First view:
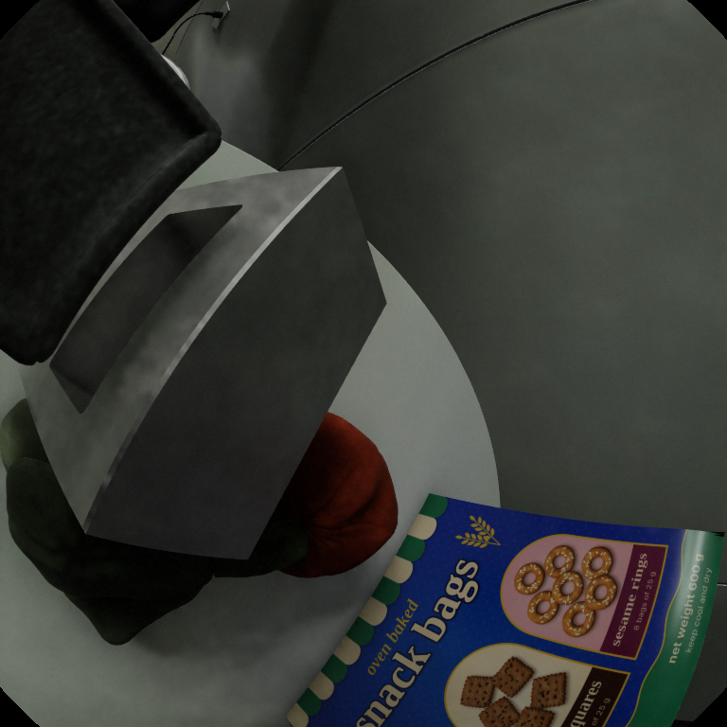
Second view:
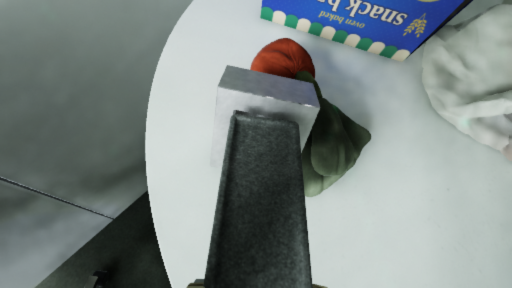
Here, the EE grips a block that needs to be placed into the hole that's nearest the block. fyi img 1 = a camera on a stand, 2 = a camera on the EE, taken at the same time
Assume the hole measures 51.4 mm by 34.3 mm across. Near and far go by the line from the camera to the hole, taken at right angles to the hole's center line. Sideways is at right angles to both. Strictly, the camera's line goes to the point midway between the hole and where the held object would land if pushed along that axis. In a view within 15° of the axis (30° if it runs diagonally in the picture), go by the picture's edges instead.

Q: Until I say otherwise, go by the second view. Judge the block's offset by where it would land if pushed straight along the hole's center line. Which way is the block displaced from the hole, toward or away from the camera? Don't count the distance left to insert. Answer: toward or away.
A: toward
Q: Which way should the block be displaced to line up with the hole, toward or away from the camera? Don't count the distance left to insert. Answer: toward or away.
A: away
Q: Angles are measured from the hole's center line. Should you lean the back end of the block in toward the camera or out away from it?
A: toward
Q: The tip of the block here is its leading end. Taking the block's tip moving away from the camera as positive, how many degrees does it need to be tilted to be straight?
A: 14°
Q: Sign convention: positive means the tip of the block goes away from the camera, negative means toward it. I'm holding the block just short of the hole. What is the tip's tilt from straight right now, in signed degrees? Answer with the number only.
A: -14
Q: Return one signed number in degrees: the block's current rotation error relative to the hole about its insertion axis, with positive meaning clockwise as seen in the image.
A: -3
